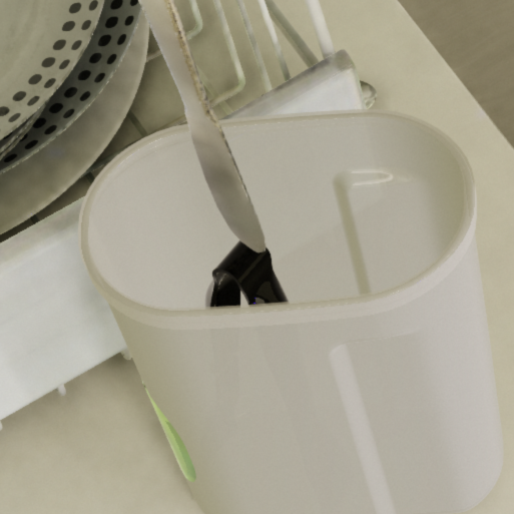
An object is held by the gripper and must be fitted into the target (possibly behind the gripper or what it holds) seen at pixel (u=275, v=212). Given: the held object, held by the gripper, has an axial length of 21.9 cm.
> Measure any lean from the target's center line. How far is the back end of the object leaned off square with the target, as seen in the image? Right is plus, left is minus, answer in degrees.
-3°
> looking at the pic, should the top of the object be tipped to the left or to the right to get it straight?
right
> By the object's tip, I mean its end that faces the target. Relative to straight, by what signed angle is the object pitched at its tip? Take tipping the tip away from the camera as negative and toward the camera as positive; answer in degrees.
-4°
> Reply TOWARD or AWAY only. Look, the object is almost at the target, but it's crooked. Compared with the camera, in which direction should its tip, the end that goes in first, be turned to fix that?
TOWARD
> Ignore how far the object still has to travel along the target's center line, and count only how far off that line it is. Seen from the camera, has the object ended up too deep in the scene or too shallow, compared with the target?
Too shallow
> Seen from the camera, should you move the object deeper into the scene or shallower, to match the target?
Deeper
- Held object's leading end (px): (257, 251)
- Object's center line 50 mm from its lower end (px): (232, 187)
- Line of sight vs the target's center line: 38°
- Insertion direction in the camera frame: [0.12, 0.54, 0.84]
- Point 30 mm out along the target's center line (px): (263, 169)
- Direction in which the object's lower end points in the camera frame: [0.14, 0.47, 0.87]
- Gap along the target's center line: 2.3 mm
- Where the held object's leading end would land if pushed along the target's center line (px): (258, 254)
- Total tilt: 5°
